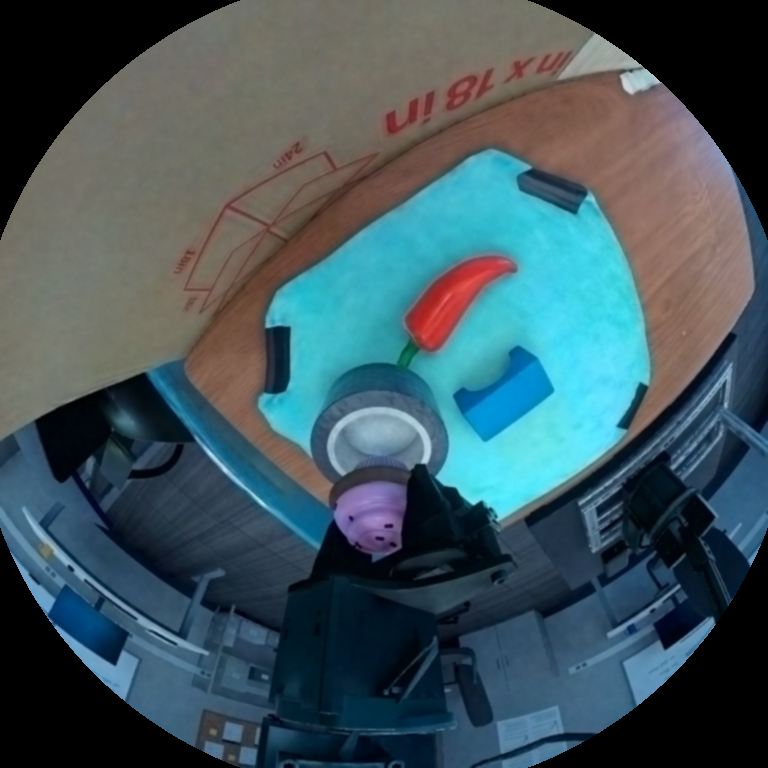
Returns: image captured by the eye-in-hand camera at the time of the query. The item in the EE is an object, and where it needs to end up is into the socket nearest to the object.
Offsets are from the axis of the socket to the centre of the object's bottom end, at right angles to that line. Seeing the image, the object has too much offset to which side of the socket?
The right
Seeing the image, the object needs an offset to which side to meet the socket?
The left
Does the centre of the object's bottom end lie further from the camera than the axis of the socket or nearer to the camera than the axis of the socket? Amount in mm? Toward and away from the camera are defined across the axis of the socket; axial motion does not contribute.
Further, 3.9 mm
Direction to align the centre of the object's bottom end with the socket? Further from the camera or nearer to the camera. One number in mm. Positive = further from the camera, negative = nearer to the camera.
-3.9
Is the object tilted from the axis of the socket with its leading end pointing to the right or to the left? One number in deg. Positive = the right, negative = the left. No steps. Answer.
0
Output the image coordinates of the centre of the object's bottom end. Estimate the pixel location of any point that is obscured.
[381, 475]
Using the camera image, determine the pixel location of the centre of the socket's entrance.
[379, 452]
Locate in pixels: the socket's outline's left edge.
[334, 451]
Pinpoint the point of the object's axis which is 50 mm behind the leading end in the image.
[381, 550]
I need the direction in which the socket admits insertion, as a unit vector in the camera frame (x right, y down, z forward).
[0.00, -0.41, 0.91]
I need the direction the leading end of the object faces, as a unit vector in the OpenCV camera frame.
[-0.01, -0.40, 0.92]
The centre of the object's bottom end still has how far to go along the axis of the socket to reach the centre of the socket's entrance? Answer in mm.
15.4 mm
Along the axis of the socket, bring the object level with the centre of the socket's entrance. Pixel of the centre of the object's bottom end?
[381, 457]
